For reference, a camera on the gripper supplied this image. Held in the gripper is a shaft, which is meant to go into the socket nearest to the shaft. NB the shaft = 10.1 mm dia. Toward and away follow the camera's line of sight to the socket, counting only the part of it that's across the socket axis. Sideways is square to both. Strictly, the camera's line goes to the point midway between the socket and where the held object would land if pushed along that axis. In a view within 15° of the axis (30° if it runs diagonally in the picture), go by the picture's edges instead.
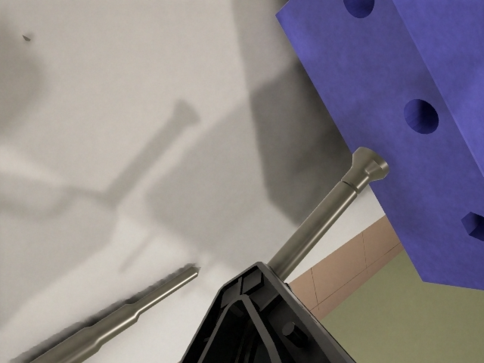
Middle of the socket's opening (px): (420, 116)
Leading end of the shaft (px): (374, 159)
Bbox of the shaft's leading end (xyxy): [358, 145, 390, 172]
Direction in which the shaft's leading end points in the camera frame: [0.67, -0.72, 0.16]
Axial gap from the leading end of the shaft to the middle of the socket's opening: 25.3 mm
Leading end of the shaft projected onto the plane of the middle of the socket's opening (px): (431, 116)
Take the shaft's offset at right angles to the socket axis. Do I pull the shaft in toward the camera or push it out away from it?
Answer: Push it out away from the camera, 3.0 mm.
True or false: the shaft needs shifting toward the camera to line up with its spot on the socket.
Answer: False
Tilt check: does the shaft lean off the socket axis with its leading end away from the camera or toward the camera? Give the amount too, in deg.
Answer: 15 degrees toward
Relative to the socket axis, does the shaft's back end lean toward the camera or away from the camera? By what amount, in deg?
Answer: 15 degrees away
